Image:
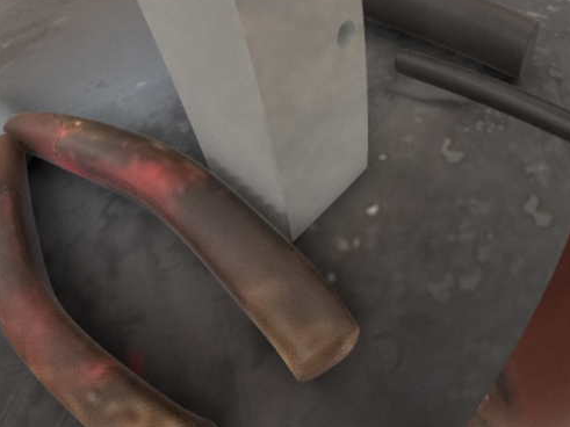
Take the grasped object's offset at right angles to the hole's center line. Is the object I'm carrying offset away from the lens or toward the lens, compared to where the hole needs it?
It's offset away from the lens.
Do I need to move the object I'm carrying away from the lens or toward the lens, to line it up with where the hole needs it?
I need to move it toward the lens.
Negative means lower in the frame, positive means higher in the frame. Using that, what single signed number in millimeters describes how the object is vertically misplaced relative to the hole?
-0.8 mm
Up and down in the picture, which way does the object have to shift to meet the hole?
Up
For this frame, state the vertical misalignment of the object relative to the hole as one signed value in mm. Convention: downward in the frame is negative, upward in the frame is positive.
-0.8 mm
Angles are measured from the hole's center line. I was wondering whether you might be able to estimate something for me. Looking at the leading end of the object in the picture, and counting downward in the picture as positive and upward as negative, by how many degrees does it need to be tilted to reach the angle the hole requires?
-5°
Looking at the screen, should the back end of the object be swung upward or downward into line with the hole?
downward
